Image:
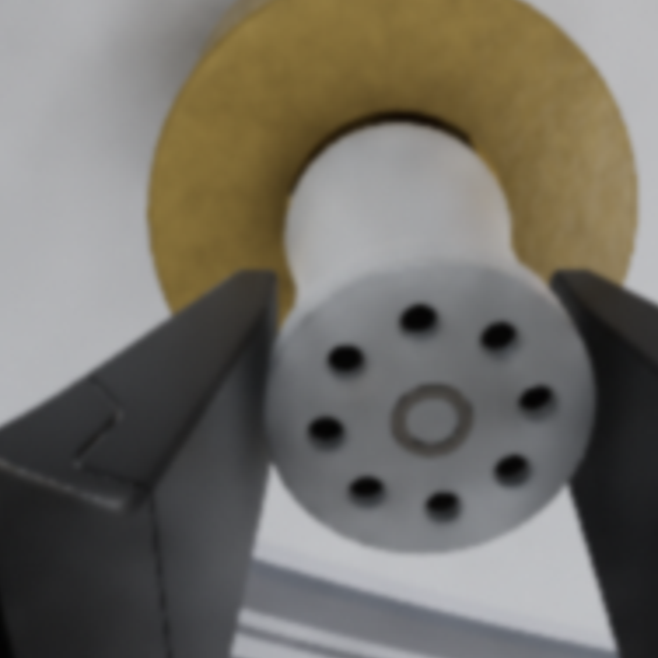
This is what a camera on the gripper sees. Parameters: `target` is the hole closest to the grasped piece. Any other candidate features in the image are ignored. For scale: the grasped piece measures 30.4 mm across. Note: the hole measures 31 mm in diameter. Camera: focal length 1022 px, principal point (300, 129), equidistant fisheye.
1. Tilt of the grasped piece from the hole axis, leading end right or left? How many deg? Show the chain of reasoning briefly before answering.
Leading end at (396, 228)
50 mm back along its center line: (427, 393)
If it were straight, that would be at (434, 362)
The difference has a component of 6.5 px left
At about 10.92 px/mm, that's 6.5 / 10.92 = 0.6 mm
Its back end leans asin(0.6 / 50) = 1° that way, so its leading end points right
So: Right, 1°
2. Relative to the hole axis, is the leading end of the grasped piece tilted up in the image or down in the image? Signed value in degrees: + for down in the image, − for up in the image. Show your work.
Leading end at (396, 228)
50 mm back along its center line: (427, 393)
If it were straight, that would be at (434, 362)
The difference has a component of 30.7 px down in the image
At about 10.08 px/mm, that's 30.7 / 10.08 = 3.0 mm
Its back end leans asin(3.0 / 50) = 3° that way, so its leading end points up in the image
So: -3
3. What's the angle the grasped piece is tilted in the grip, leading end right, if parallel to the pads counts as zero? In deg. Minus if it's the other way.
0
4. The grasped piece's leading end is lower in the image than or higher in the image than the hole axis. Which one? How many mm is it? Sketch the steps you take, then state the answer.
Leading end at (396, 228), hole at (397, 220)
Gap along the axis ≈ 3.1 mm
Pushed straight in, it lands at (395, 223)
Its miss has a component of 3.3 px down in the image
Scale that way ≈ 6.91 px/mm
Offset = 3.3 / 6.91 = 0.5 mm
So: Lower, 0.5 mm
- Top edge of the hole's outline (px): (398, 110)
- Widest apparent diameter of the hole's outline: 220 px
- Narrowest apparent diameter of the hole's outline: 212 px
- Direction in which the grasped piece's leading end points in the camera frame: [0.03, -0.21, 0.98]
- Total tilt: 4°
